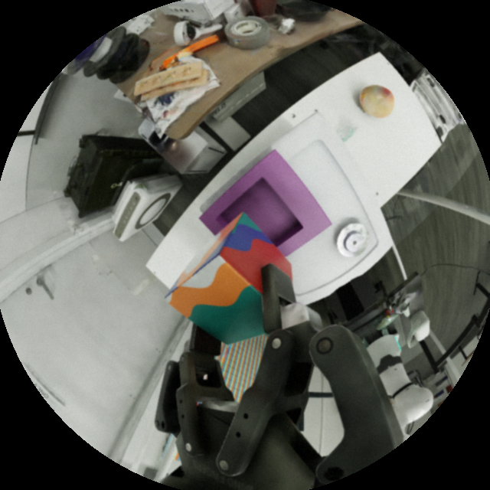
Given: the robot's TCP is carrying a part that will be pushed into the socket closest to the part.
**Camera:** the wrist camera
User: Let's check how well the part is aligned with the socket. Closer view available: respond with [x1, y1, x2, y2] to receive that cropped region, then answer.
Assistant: [140, 170, 340, 370]
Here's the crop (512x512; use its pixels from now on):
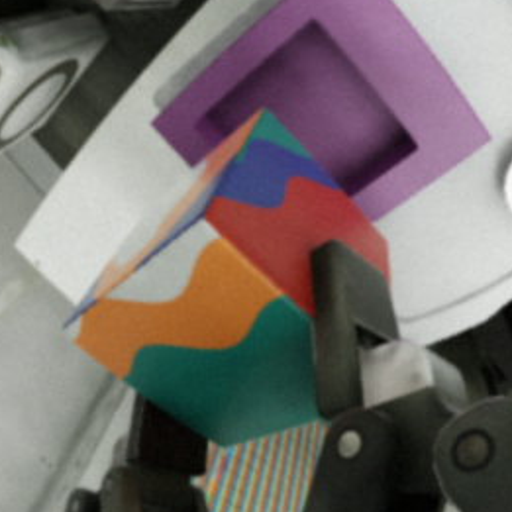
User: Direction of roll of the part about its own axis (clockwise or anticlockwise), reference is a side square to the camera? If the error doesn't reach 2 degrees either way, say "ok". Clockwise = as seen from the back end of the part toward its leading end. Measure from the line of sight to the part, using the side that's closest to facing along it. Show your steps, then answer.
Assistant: Across its leading end, its midline runs from (198, 163) to (320, 282)
Square to the camera, that would run from (178, 197) to (347, 254)
So it's rolled about 31° clockwise
=> Clockwise
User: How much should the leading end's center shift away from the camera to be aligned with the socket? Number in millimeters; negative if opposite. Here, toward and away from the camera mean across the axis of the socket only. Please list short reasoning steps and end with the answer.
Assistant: Leading end at (262, 226), socket at (304, 134)
Gap along the axis ≈ 39.2 mm
Pushed straight in, it lands at (278, 179)
Its miss has a component of 50.1 px further from the camera
Scale that way ≈ 2.44 px/mm
Offset = 50.1 / 2.44 = 20.5 mm
=> -20.5
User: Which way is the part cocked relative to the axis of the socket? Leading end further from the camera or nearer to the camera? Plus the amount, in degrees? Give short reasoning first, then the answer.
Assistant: If it were straight, the part would be seen about 30° from end-on
It's seen about 36° from end-on
Its back end leans 36 - 30 = 6° further from the camera, so its leading end points nearer to the camera
=> Nearer, 6 degrees
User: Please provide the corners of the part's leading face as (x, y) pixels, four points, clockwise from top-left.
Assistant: (144, 211), (265, 104), (389, 241), (260, 316)
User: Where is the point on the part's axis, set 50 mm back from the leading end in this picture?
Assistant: (221, 346)
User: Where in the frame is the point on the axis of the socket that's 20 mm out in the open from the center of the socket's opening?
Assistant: (299, 152)
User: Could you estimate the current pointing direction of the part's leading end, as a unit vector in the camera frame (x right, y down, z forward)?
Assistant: [0.17, -0.49, 0.86]
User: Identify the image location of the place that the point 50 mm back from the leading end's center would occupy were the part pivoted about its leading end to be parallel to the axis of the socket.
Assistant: (225, 333)
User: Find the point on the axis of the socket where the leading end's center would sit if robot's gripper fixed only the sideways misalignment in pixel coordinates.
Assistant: (294, 173)
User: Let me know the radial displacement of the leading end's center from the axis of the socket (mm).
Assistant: 21.0 mm
